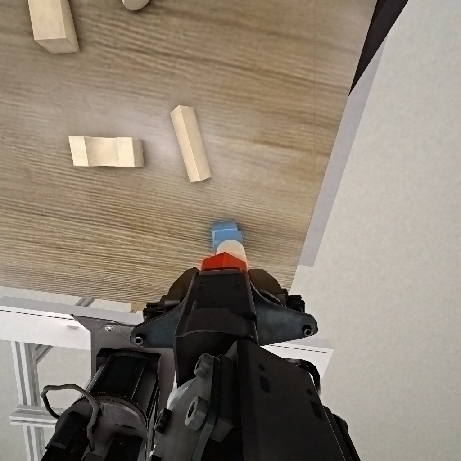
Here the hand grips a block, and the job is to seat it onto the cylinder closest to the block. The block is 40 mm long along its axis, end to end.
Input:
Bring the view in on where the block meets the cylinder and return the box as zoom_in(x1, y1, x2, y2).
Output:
zoom_in(170, 230, 270, 330)
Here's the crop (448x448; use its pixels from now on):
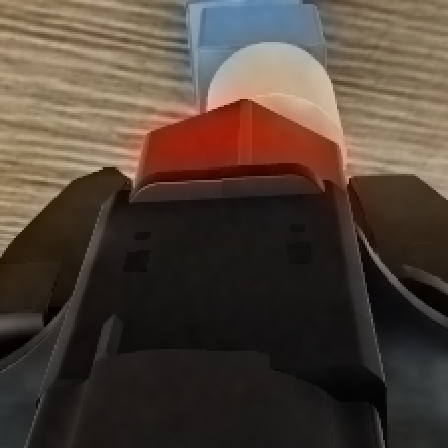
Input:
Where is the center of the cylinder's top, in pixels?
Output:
[275, 161]
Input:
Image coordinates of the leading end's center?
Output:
[247, 187]
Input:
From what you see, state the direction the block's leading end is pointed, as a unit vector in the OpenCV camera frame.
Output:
[-0.02, -0.32, 0.95]
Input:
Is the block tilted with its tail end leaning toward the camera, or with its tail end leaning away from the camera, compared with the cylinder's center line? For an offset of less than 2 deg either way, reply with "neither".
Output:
neither
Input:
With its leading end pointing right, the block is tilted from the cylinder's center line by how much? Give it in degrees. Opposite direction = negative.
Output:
0.8
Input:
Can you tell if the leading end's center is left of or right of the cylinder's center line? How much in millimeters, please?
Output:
left, 6 mm
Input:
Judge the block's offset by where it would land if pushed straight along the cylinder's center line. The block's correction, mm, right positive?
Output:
6 mm
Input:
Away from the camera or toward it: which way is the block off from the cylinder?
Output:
away
